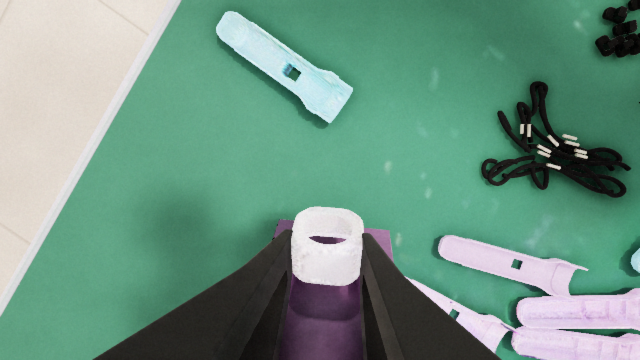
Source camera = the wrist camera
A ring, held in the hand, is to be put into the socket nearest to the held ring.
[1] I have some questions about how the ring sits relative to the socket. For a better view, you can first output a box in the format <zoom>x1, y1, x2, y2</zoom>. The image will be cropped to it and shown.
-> <zoom>250, 170, 430, 350</zoom>
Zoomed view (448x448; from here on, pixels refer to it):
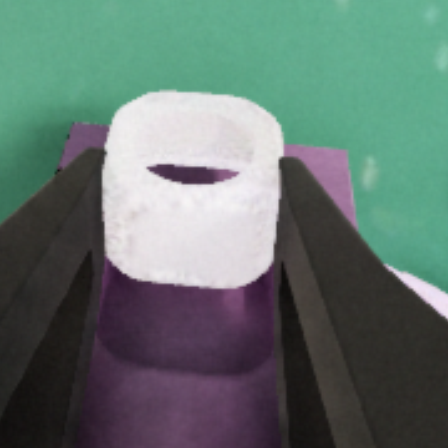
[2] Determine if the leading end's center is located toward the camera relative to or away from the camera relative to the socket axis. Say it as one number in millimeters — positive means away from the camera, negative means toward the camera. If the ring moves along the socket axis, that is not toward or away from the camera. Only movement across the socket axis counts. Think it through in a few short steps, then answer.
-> Leading end at (191, 217), socket at (188, 290)
Gap along the axis ≈ 12.2 mm
Pushed straight in, it lands at (186, 270)
Its miss has a component of 20.4 px away from the camera
Scale that way ≈ 4.95 px/mm
Offset = 20.4 / 4.95 = 4.1 mm
Answer: 4.1
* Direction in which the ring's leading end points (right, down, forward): [-0.02, 0.85, 0.52]
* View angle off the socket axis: 39°
